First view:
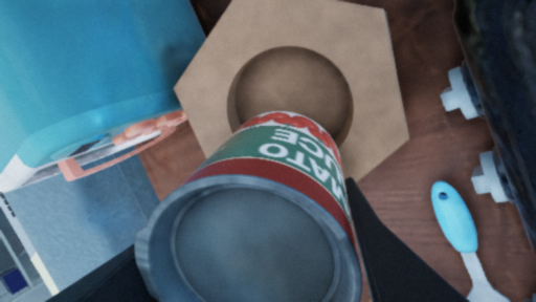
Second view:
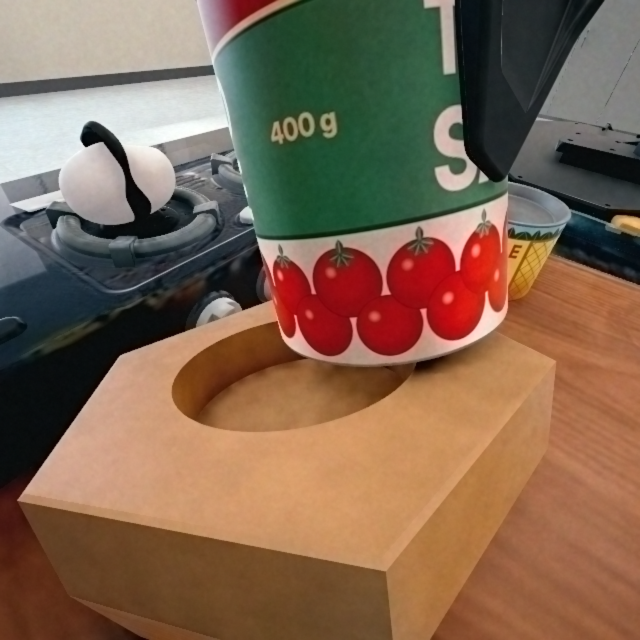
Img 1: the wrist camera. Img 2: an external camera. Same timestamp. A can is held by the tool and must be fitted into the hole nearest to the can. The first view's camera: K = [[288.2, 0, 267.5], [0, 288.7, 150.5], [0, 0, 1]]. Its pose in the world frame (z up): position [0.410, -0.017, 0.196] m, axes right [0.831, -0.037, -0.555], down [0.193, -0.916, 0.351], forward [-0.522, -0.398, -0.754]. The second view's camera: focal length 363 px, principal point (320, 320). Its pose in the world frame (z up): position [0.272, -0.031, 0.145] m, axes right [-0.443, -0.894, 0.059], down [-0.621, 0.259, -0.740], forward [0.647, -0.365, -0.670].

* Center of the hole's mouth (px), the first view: (287, 113)
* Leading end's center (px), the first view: (281, 168)
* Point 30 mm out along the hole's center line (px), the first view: (281, 132)
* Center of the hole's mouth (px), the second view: (295, 356)
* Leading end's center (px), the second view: (386, 311)
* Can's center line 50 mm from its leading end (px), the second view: (363, 127)
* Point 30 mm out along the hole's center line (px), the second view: (277, 251)
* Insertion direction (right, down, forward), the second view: [0.13, 0.93, 0.34]
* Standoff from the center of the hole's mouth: 6 mm
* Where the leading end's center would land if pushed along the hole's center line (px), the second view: (388, 331)
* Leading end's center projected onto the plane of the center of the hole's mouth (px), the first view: (282, 163)
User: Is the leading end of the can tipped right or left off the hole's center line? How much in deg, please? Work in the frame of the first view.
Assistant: Right, 2°
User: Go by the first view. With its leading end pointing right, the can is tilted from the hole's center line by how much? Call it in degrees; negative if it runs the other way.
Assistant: 2
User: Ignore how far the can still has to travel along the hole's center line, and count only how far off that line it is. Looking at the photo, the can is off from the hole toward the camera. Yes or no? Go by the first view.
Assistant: No
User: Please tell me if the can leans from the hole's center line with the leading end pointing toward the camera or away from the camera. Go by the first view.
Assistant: Away
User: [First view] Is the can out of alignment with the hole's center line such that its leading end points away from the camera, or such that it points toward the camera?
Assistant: Away
